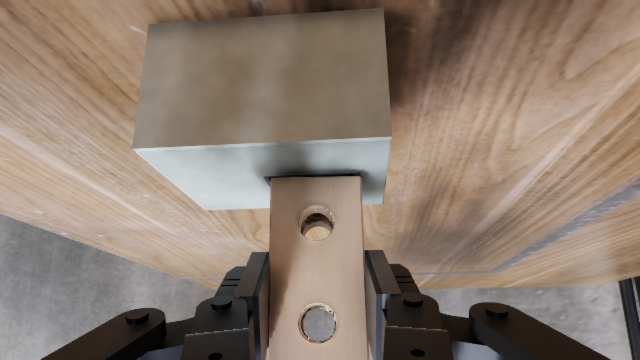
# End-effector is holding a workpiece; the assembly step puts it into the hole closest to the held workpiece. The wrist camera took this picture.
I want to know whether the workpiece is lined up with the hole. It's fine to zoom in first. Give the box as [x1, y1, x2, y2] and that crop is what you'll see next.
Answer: [130, 10, 480, 360]
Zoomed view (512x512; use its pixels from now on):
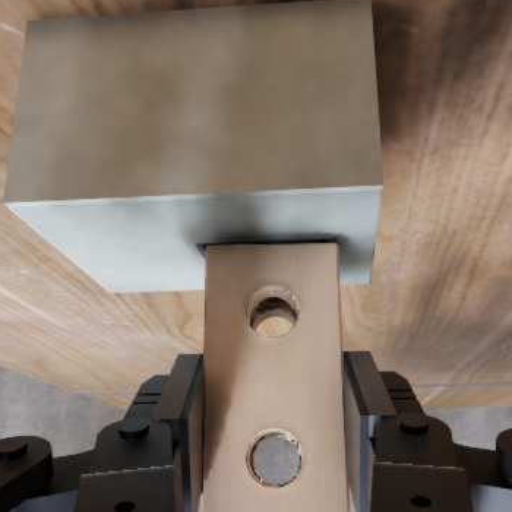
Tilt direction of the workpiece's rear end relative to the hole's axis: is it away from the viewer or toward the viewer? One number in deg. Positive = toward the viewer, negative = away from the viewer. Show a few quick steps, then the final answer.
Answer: If it were straight, the workpiece would be seen about 72° from end-on
It's seen about 73° from end-on
Its rear end leans 73 - 72 = 1° away from the viewer, so its leading end points toward the viewer
So: -1
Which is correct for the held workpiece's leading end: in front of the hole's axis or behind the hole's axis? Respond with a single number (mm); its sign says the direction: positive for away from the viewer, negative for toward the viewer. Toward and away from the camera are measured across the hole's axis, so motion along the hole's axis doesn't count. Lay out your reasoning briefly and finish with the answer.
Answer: Leading end at (273, 262), hole at (272, 262)
Gap along the axis ≈ 2.2 mm
Pushed straight in, it lands at (273, 254)
Its miss has a component of 8.2 px toward the viewer
Scale that way ≈ 1.27 px/mm
Offset = 8.2 / 1.27 = 6.5 mm
So: -6.5
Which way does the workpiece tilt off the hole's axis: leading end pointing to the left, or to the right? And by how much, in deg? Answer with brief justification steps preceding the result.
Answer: Leading end at (273, 262)
50 mm back along its center line: (276, 479)
If it were straight, that would be at (275, 479)
The difference has a component of 0.8 px to the right
At about 4.54 px/mm, that's 0.8 / 4.54 = 0.2 mm
Its rear end leans asin(0.2 / 50) = 0° that way
So: 0°
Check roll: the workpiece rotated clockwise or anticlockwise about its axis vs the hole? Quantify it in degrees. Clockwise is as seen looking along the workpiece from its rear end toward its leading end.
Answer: Clockwise, 4°
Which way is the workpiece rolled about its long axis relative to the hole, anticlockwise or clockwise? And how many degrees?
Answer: Clockwise, 4°
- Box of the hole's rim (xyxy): [201, 239, 333, 281]
